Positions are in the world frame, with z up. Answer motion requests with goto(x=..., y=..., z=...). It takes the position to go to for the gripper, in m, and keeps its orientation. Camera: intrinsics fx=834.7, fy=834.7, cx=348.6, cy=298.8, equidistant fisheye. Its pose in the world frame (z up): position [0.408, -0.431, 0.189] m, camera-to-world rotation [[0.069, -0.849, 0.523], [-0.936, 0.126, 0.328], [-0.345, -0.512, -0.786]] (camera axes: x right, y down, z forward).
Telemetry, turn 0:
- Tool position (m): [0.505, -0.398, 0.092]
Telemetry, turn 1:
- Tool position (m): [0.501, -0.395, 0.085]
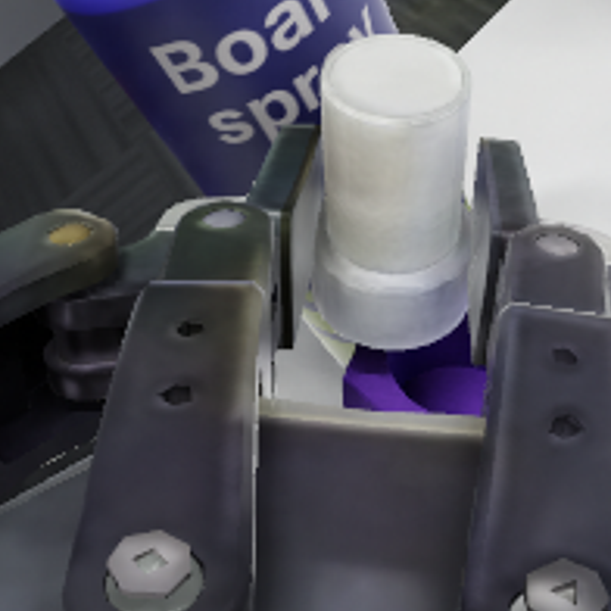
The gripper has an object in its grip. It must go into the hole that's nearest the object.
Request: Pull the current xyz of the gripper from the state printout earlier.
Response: [0.501, -0.395, 0.085]
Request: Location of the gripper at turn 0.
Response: [0.505, -0.398, 0.092]
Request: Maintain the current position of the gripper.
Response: goto(x=0.501, y=-0.395, z=0.085)
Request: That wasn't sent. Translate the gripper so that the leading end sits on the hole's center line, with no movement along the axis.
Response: goto(x=0.494, y=-0.409, z=0.082)
